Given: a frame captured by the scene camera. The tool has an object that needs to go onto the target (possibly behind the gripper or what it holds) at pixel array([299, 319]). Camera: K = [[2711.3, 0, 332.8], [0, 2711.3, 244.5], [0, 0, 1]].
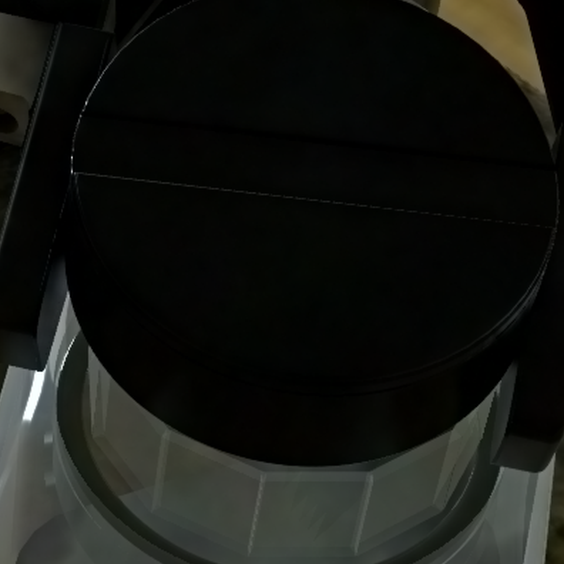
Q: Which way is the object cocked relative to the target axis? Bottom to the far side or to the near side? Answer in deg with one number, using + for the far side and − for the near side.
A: 8
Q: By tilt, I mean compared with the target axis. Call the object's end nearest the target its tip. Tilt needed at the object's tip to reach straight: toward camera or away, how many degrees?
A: Toward, 8°
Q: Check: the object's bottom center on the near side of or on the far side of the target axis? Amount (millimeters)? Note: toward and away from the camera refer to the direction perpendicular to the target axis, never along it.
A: 4 mm to the far side
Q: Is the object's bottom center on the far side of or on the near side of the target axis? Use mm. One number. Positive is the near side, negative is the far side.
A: -4
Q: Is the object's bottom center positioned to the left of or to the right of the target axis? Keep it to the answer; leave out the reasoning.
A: Left
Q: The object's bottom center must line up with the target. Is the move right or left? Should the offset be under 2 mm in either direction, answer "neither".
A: neither
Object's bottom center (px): [299, 263]
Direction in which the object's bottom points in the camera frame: [-0.12, 0.56, 0.82]
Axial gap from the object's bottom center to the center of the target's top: 5 mm
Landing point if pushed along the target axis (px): [294, 293]
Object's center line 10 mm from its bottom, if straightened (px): [310, 206]
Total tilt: 8 degrees
